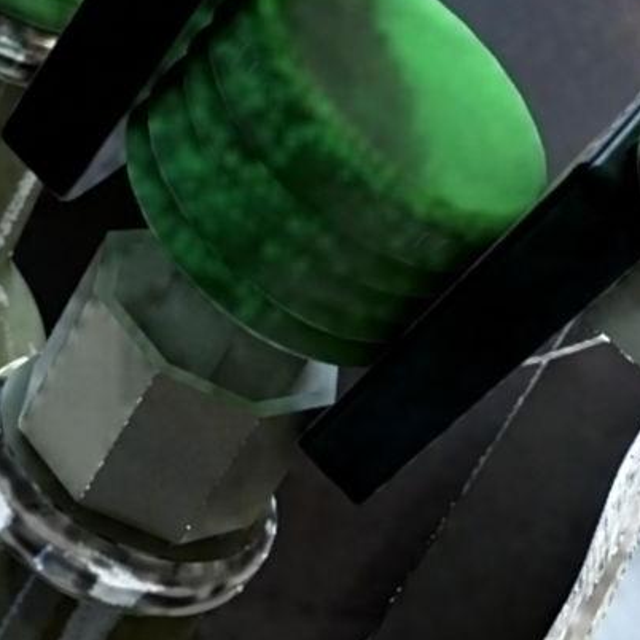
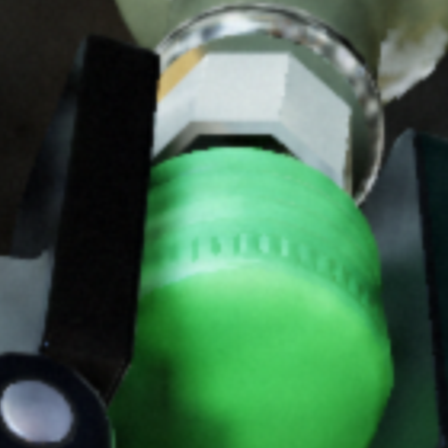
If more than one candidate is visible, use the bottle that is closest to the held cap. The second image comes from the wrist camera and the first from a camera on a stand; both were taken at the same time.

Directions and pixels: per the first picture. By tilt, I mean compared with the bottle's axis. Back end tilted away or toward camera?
toward
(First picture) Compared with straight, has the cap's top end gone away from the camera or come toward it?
Toward
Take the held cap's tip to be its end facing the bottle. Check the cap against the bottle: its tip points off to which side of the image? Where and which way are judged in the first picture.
Left
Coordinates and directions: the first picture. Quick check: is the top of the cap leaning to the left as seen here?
No.
